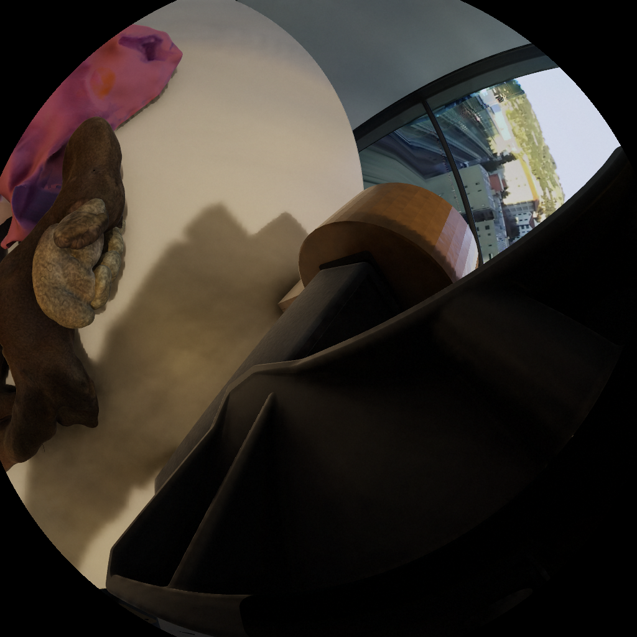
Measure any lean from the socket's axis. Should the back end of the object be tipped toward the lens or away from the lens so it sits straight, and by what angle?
Toward the lens, 5.8°

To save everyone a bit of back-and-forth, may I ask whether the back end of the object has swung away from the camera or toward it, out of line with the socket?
Away

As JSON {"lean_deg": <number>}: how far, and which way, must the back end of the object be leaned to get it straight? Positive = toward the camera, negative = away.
{"lean_deg": 5.8}

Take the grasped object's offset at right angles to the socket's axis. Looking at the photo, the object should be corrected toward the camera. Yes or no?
No
